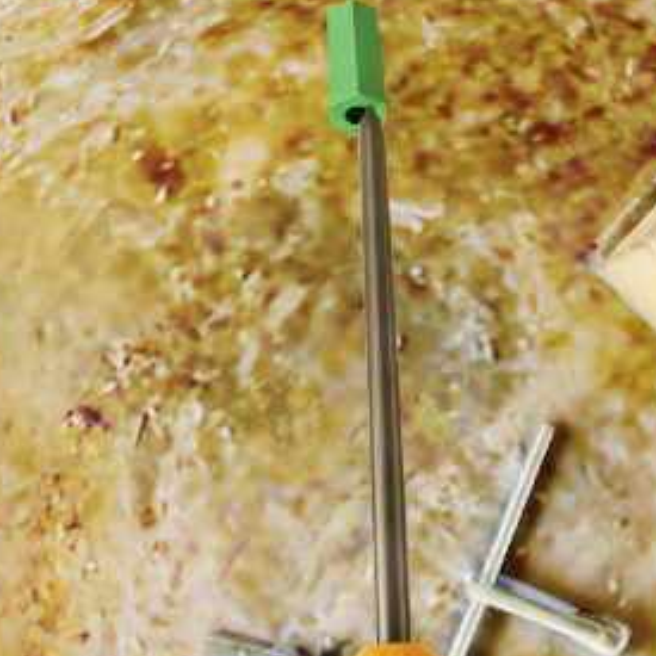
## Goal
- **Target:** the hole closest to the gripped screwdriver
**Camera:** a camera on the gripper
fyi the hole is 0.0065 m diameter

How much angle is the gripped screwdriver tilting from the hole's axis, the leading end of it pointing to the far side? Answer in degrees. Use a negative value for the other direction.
1

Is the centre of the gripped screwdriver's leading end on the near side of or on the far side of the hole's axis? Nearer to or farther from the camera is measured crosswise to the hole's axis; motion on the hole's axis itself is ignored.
near side

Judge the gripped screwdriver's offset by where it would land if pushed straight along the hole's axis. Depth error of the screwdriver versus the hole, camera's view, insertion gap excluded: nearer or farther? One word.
nearer

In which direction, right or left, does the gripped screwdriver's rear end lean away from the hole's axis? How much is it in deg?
left, 1°

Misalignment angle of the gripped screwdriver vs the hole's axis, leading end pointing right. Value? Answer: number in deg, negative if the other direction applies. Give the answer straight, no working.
1

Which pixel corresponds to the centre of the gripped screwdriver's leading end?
[370, 106]

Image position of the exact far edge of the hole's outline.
[358, 124]

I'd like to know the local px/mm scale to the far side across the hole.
2.9

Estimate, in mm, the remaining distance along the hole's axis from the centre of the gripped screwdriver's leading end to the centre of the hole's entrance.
1.3 mm

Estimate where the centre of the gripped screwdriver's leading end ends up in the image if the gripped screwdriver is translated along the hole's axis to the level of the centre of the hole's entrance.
[369, 102]

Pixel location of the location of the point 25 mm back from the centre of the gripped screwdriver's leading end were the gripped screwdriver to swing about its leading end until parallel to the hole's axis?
[375, 177]
